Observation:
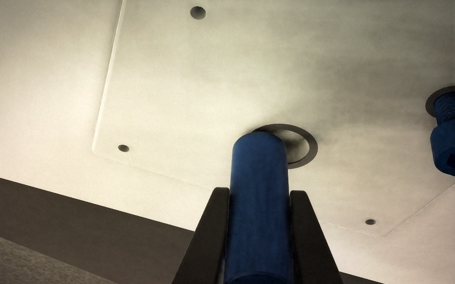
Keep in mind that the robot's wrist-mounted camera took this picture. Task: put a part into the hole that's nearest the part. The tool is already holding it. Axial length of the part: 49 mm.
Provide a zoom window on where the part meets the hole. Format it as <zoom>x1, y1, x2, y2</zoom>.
<zoom>130, 24, 390, 284</zoom>
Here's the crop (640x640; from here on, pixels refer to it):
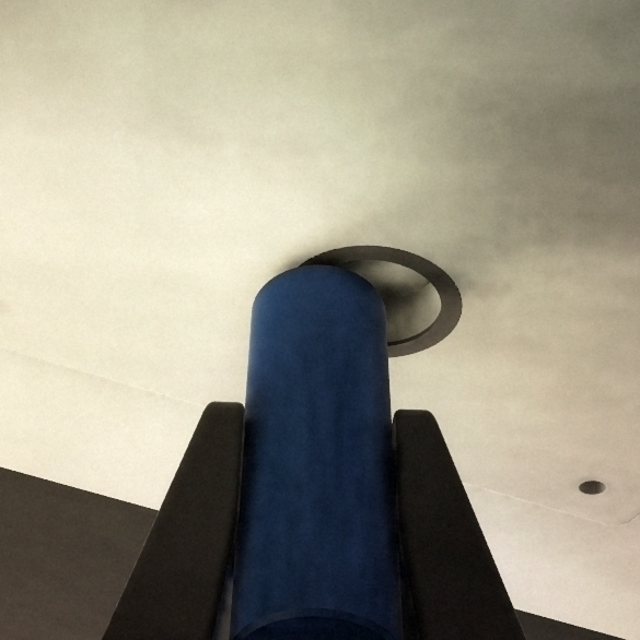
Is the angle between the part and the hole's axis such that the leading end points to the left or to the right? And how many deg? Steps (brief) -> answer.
Leading end at (318, 313)
30 mm back along its center line: (316, 504)
If it were straight, that would be at (295, 531)
The difference has a component of 19.8 px to the right
At about 9.45 px/mm, that's 19.8 / 9.45 = 2.1 mm
Its back end leans asin(2.1 / 30) = 4° that way, so its leading end points to the left
Answer: 4° left
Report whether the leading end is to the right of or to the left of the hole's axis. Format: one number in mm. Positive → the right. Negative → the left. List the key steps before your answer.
Leading end at (318, 313), hole at (371, 305)
Gap along the axis ≈ 2.6 mm
Pushed straight in, it lands at (320, 297)
Its miss has a component of 51.7 px to the left
Scale that way ≈ 8.09 px/mm
Offset = 51.7 / 8.09 = 6.4 mm
Answer: -6.4
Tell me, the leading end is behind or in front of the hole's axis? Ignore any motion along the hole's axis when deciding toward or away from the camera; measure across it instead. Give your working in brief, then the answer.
Leading end at (318, 313), hole at (371, 305)
Gap along the axis ≈ 2.6 mm
Pushed straight in, it lands at (320, 297)
Its miss has a component of 3.2 px toward the viewer
Scale that way ≈ 5.06 px/mm
Offset = 3.2 / 5.06 = 0.6 mm
Answer: In front
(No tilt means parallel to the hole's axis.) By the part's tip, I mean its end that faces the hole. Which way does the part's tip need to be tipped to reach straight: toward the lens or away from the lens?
Toward the lens, by 10°.
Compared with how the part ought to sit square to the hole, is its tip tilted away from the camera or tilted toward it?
Away from the camera
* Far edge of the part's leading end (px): (315, 361)
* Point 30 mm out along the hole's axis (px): (355, 518)
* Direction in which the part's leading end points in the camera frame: [0.05, -0.65, 0.76]
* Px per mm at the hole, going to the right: 8.1
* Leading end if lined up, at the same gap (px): (370, 321)
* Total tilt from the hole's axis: 11°
